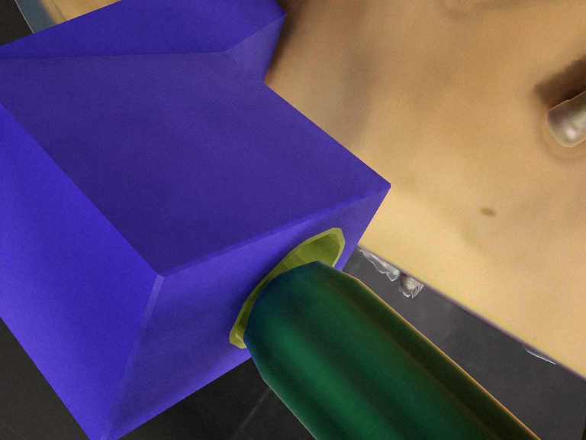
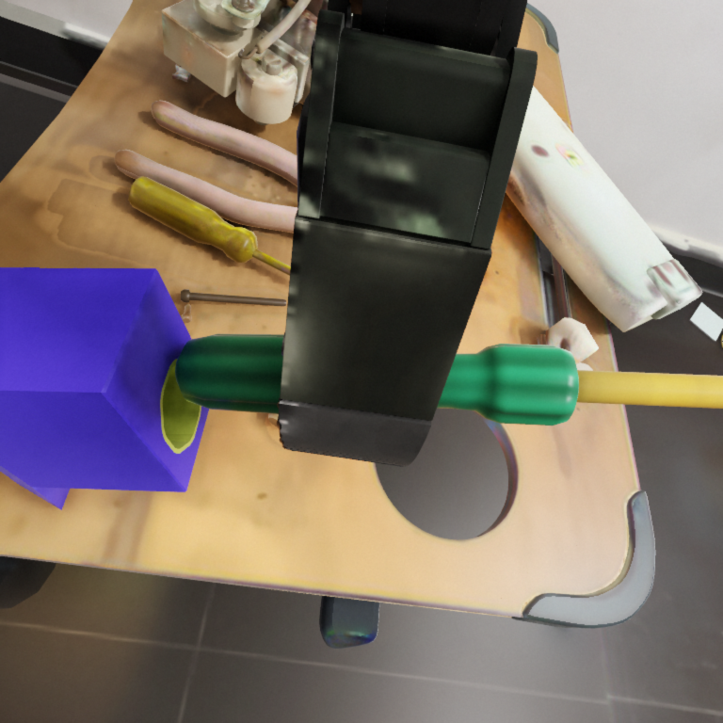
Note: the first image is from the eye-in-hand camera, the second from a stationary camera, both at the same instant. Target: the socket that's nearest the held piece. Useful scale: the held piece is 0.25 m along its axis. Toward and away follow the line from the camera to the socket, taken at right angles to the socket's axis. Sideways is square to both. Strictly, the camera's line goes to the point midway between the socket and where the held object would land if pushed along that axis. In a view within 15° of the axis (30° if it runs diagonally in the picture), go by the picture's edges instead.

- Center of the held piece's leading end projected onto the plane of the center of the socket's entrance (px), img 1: [266, 285]
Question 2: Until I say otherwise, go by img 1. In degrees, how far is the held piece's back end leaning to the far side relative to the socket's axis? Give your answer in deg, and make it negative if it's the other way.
1
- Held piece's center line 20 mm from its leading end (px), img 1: [358, 375]
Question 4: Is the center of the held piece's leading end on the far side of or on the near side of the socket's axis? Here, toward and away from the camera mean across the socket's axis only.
Near side
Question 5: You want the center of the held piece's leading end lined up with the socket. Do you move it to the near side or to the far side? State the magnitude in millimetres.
11.4 mm to the far side
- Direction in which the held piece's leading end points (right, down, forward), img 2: [-1.00, -0.04, 0.06]
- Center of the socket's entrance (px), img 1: [290, 289]
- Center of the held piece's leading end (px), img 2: [182, 369]
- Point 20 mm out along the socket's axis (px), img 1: [367, 364]
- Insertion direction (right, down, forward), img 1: [-0.69, -0.62, 0.38]
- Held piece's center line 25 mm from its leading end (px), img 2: [263, 373]
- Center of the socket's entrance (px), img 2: [182, 404]
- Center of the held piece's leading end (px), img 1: [273, 291]
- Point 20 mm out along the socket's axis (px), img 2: [245, 405]
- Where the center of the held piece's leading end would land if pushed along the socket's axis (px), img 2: [177, 369]
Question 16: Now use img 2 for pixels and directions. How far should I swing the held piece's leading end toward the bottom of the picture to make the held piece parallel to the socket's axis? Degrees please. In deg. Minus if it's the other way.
1
